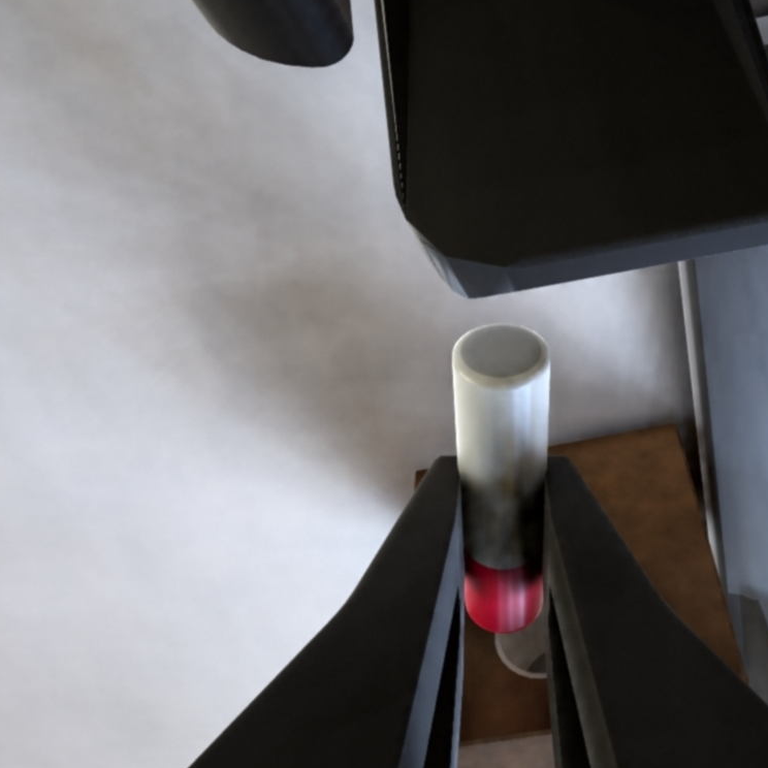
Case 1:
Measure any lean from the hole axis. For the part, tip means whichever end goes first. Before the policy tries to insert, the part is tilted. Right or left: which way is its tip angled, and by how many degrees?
Left, 12 degrees
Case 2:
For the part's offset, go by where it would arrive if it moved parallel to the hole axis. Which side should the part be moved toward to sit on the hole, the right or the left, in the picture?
right
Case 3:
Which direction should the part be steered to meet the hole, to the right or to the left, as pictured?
It should be steered to the right.
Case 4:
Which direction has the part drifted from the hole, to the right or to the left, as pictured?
It has drifted to the left.
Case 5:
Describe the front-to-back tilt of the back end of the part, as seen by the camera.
Leaning toward the camera
